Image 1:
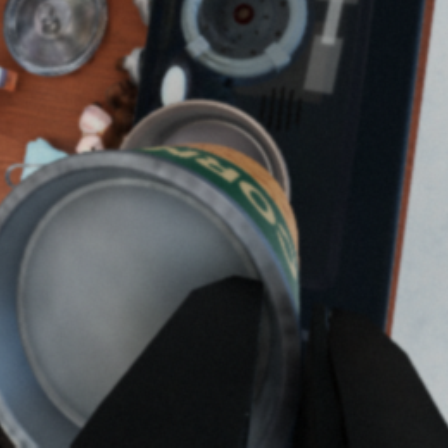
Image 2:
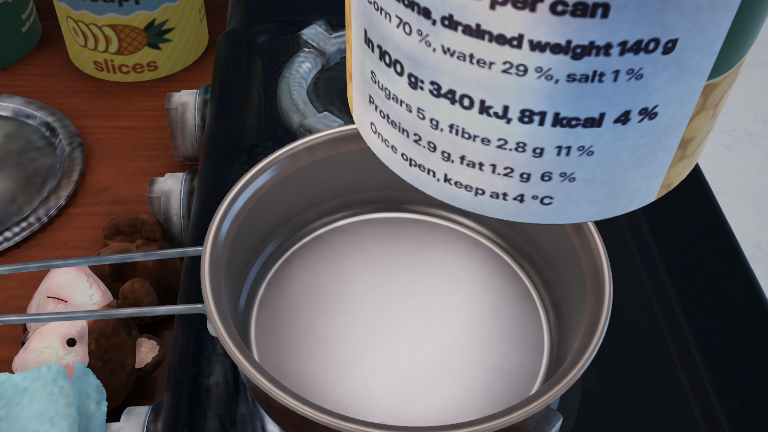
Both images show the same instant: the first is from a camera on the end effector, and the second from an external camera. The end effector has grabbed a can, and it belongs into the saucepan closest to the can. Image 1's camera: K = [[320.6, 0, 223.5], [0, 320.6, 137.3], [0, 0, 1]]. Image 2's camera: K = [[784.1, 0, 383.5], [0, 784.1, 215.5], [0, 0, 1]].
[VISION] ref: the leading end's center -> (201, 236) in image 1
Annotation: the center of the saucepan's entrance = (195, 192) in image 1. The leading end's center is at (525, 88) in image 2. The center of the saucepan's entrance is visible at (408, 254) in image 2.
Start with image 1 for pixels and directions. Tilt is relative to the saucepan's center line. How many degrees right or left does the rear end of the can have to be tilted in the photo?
3° right.
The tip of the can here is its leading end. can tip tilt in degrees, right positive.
3
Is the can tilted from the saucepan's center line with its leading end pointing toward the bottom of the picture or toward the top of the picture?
up
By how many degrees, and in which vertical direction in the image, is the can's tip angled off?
4° up
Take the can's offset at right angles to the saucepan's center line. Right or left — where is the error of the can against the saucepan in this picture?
Right
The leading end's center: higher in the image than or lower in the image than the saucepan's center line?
lower
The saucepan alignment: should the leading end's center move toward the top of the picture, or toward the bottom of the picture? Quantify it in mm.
up, 8.6 mm
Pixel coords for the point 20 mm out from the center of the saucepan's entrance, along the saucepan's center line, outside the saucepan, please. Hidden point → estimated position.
(184, 197)
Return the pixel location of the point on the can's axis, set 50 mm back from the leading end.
(127, 319)
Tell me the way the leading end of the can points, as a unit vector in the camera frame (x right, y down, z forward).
[0.22, -0.03, 0.98]
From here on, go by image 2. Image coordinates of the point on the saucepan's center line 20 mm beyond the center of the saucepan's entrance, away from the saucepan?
(414, 194)
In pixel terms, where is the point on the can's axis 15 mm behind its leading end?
(538, 21)
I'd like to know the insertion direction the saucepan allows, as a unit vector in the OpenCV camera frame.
[-0.04, 0.69, 0.72]
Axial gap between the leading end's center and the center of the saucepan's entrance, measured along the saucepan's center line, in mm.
53.6 mm
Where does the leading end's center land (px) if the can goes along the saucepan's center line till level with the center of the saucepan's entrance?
(485, 272)
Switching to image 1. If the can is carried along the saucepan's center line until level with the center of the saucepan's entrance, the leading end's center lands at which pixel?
(226, 210)
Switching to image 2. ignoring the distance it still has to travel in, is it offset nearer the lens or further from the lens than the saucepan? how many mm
nearer the lens, 1.8 mm
